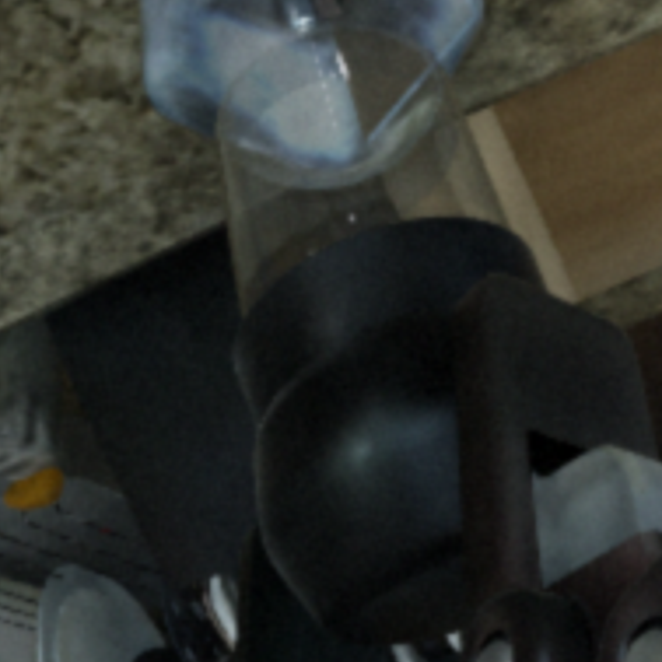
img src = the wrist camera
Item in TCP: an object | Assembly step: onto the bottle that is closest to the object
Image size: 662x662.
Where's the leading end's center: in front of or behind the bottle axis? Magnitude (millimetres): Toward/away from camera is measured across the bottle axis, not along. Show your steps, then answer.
Leading end at (389, 325), bottle at (384, 299)
Gap along the axis ≈ 6.2 mm
Pushed straight on, it lands at (380, 292)
Its miss has a component of 8.4 px toward the viewer
Scale that way ≈ 3.58 px/mm
Offset = 8.4 / 3.58 = 2.3 mm
Answer: in front, 2.3 mm
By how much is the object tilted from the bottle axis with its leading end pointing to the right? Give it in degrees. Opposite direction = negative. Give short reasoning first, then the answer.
Leading end at (389, 325)
30 mm back along its center line: (460, 503)
If it were straight, that would be at (443, 509)
The difference has a component of 17.6 px to the right
At about 7.54 px/mm, that's 17.6 / 7.54 = 2.3 mm
Its rear end leans asin(2.3 / 30) = 4° that way, so its leading end points to the left
Answer: -4
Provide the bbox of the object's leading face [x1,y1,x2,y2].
[233, 215, 536, 412]
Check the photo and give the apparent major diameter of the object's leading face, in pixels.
320 px
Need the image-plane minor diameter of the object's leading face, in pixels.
172 px
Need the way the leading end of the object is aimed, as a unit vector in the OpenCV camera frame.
[-0.34, -0.73, 0.59]
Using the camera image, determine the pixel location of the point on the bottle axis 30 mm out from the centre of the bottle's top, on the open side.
(435, 474)
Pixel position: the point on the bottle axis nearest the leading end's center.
(394, 332)
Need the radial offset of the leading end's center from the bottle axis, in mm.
2.4 mm
